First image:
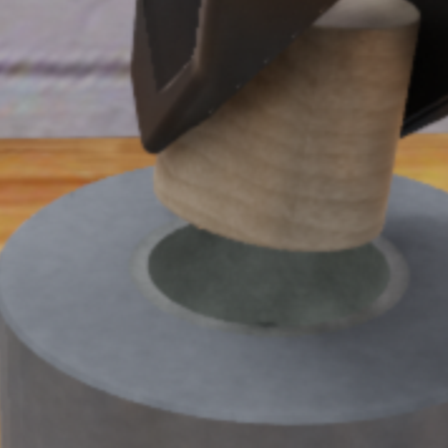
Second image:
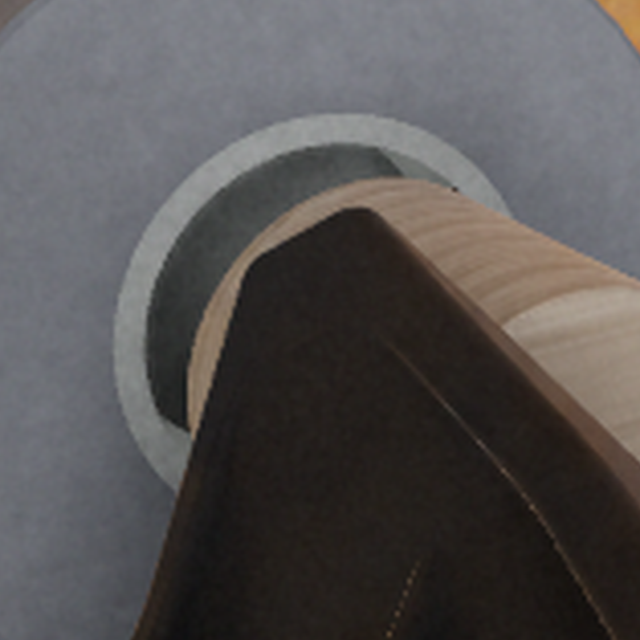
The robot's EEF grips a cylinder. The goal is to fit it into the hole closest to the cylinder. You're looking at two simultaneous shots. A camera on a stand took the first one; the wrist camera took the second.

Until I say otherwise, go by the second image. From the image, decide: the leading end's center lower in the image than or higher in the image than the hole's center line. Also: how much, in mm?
0.1 mm lower
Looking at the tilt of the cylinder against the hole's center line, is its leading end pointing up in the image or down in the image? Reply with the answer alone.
up
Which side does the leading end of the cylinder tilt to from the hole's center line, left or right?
left
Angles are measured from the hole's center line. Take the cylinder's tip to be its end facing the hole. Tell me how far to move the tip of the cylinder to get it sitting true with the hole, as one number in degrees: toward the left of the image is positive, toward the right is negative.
-8°
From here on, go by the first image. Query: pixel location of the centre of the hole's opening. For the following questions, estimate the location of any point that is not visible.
(267, 265)
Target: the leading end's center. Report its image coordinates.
(266, 203)
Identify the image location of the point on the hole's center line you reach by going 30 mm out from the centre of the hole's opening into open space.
(268, 54)
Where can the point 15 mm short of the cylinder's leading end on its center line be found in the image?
(284, 96)
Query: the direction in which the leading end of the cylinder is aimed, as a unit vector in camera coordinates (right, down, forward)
[-0.13, 0.97, 0.19]
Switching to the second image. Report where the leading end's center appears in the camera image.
(366, 362)
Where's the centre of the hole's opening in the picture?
(334, 331)
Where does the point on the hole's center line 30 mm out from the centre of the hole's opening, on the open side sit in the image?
(476, 445)
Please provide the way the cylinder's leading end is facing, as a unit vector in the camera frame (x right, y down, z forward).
[-0.53, -0.26, 0.81]
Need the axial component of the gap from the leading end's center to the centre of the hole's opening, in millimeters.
9.2
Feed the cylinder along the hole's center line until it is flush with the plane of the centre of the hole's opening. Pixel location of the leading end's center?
(329, 332)
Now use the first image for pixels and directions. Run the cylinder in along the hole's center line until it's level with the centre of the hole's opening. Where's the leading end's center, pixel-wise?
(266, 267)
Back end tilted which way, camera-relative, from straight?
Away from the camera.
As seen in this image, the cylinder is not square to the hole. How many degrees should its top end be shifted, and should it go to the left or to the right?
9 degrees, to the left
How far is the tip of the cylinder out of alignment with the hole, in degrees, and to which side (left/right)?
9 degrees, left
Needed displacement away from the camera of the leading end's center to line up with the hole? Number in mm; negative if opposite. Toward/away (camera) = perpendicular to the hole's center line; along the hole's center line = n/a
0.4
